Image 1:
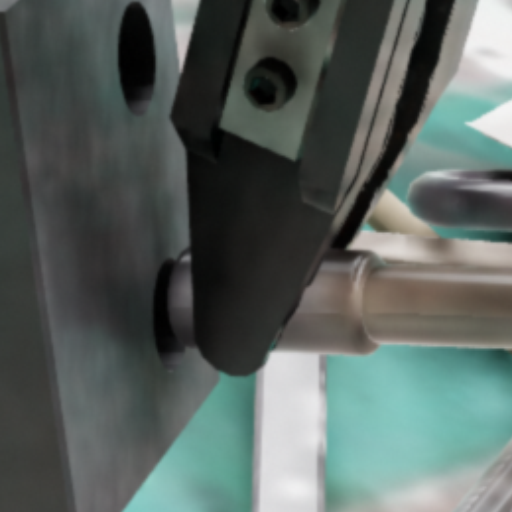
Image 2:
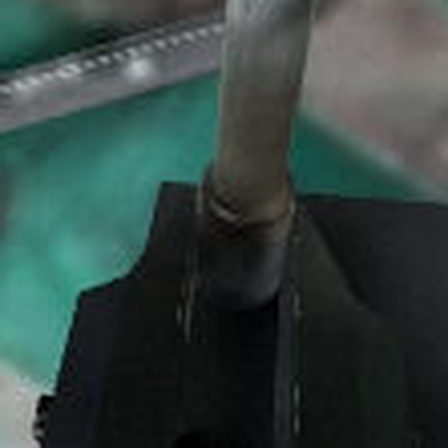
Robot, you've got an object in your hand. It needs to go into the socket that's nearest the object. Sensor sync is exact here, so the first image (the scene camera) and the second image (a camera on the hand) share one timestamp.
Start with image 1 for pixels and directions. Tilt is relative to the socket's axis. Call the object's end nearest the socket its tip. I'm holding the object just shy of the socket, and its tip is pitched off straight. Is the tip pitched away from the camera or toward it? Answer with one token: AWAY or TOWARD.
AWAY
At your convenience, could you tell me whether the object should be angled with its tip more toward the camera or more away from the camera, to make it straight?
Toward
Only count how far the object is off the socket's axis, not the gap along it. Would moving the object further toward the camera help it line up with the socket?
No
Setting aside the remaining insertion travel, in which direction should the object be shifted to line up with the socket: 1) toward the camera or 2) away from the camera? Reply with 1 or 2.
2
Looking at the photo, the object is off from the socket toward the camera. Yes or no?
Yes
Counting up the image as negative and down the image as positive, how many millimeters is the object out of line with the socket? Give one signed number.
-2.1 mm
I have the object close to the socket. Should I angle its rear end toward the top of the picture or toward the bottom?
Top
